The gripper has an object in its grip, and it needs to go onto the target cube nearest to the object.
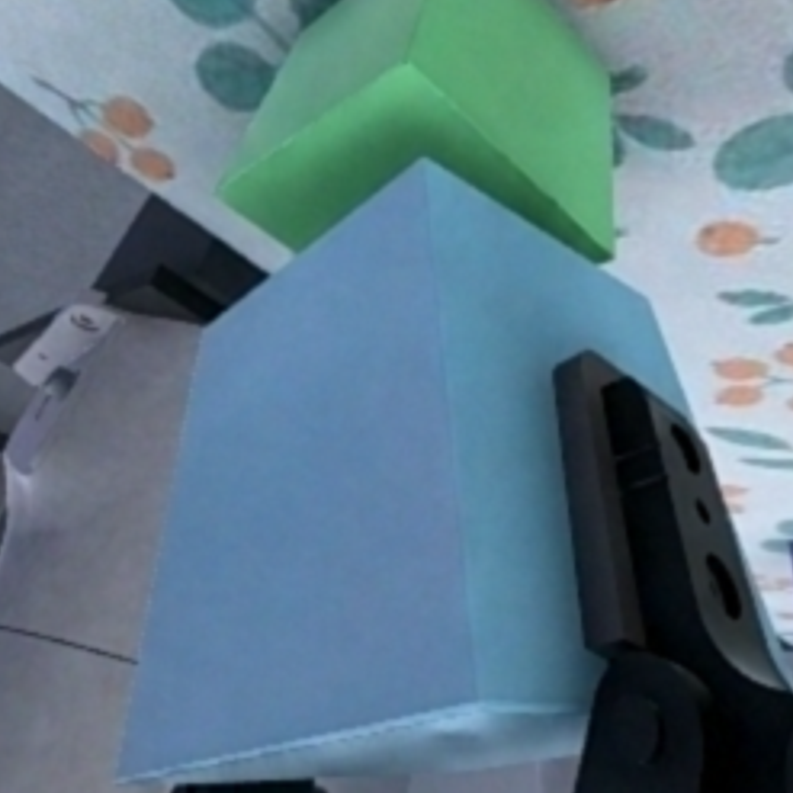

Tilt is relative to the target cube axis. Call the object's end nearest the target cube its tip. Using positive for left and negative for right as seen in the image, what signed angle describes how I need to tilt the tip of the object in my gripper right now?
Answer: -14.0°

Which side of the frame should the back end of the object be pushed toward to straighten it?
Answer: Left

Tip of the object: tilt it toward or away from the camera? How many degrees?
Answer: Toward, 3.0°

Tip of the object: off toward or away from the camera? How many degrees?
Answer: Away, 3.0°

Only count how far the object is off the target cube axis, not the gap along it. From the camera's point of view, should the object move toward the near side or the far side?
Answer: Toward the near side.

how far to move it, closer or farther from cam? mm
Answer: closer, 3.1 mm
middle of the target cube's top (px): (406, 227)
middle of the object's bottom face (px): (428, 313)
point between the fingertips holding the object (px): (442, 459)
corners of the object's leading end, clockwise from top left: (201, 329), (423, 153), (650, 297), (432, 411)
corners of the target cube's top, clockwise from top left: (206, 195), (405, 59), (620, 260), (406, 332)
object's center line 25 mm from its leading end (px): (439, 428)
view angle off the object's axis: 58.6°
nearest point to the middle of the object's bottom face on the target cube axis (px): (388, 296)
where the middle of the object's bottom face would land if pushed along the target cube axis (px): (442, 243)
